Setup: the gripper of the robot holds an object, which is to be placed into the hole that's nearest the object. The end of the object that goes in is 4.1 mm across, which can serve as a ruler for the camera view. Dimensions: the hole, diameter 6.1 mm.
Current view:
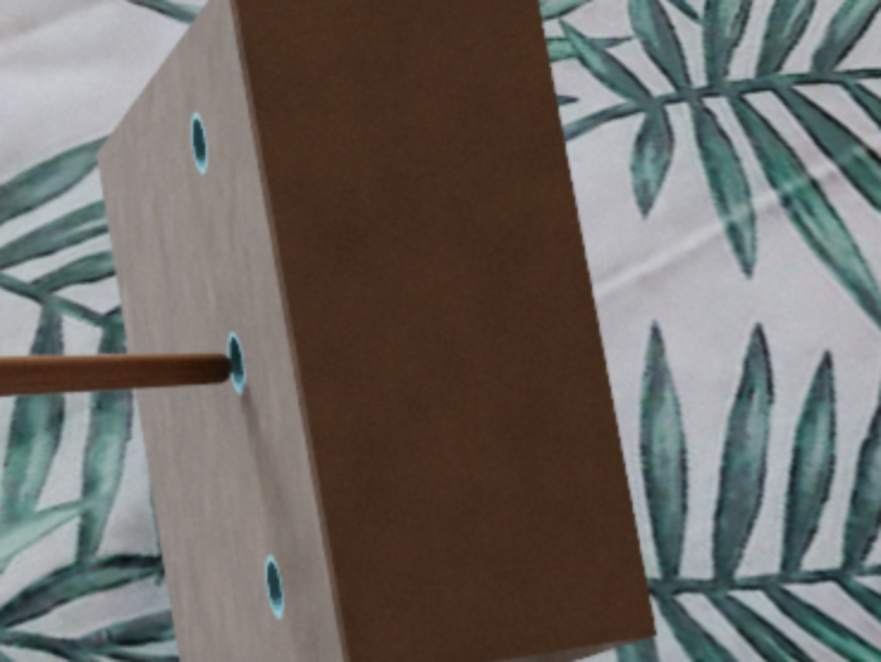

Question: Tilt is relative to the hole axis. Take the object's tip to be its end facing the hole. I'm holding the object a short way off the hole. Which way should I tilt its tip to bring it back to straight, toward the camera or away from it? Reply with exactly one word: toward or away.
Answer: toward
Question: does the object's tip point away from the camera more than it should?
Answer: yes
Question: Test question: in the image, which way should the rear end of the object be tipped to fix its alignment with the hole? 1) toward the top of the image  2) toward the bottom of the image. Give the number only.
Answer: 2
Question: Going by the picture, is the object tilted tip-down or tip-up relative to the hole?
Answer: tip-down
